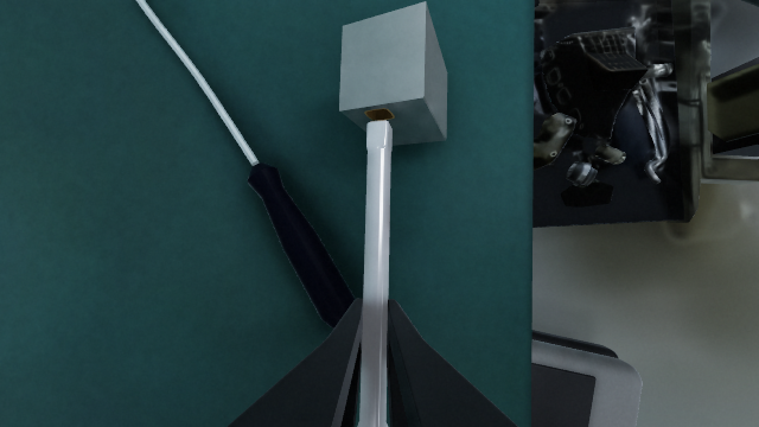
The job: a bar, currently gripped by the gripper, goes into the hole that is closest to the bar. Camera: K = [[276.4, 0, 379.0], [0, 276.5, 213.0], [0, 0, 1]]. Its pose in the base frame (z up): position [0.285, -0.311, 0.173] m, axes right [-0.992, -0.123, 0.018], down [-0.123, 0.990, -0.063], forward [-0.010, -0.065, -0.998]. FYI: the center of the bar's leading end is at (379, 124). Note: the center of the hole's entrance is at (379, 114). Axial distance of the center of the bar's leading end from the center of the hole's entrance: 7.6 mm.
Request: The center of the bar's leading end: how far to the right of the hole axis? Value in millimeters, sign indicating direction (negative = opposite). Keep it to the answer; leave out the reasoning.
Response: 0.2

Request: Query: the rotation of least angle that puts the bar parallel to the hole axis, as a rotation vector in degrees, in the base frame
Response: [-4, 0, 0]

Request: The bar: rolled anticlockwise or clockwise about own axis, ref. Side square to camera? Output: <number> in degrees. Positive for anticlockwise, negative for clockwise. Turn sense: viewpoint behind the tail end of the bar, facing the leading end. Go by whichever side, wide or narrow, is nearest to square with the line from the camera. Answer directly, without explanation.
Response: 16

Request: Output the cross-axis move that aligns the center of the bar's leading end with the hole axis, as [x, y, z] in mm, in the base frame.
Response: [0.2, 0.0, -8.2]

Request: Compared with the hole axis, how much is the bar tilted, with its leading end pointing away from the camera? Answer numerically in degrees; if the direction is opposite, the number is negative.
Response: 4

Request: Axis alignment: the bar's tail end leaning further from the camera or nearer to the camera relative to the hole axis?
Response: Nearer

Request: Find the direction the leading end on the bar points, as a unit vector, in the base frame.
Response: [0.10, -0.99, -0.07]

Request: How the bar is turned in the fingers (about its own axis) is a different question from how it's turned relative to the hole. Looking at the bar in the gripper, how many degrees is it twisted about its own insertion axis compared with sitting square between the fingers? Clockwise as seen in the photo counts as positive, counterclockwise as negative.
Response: -17°

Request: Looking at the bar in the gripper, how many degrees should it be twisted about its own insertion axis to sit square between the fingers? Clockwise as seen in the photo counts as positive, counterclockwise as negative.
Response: 17°

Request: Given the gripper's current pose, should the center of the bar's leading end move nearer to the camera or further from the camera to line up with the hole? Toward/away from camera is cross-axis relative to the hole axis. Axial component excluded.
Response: Further

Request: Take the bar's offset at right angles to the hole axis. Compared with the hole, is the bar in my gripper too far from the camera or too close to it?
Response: It's too close to the camera.
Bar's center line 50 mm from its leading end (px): (377, 240)
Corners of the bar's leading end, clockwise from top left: (366, 120), (387, 118), (392, 127), (372, 129)
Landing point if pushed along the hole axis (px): (380, 107)
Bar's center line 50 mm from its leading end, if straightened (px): (376, 240)
